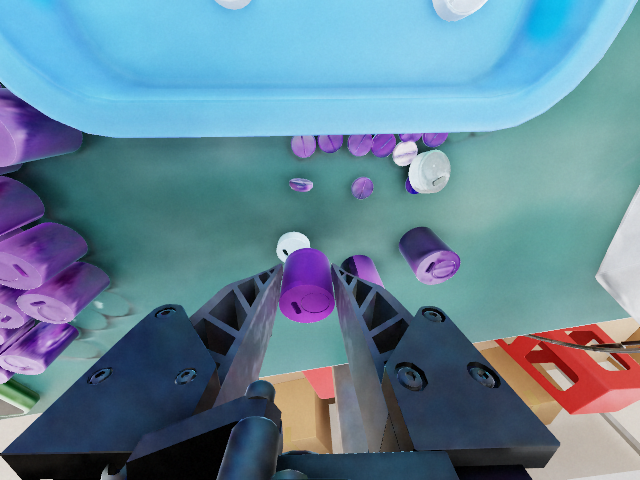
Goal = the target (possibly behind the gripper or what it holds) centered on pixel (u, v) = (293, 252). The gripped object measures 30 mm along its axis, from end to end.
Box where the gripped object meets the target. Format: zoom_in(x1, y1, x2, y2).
zoom_in(250, 210, 370, 330)
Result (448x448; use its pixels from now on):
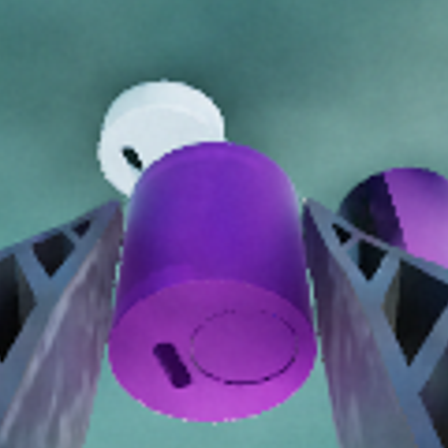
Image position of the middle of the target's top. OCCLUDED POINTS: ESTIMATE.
(162, 156)
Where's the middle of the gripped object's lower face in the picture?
(213, 209)
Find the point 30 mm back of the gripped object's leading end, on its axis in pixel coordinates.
(213, 356)
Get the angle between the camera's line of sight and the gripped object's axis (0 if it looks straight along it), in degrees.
39°
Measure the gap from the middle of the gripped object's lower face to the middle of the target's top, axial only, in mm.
18 mm
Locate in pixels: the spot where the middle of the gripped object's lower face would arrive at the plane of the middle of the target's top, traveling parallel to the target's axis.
(212, 145)
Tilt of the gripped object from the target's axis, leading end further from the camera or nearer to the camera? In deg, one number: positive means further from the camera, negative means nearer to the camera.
0
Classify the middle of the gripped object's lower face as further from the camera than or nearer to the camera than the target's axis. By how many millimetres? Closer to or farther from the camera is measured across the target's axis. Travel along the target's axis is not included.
Nearer, 3 mm
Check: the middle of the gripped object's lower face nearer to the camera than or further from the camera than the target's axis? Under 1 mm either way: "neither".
Nearer
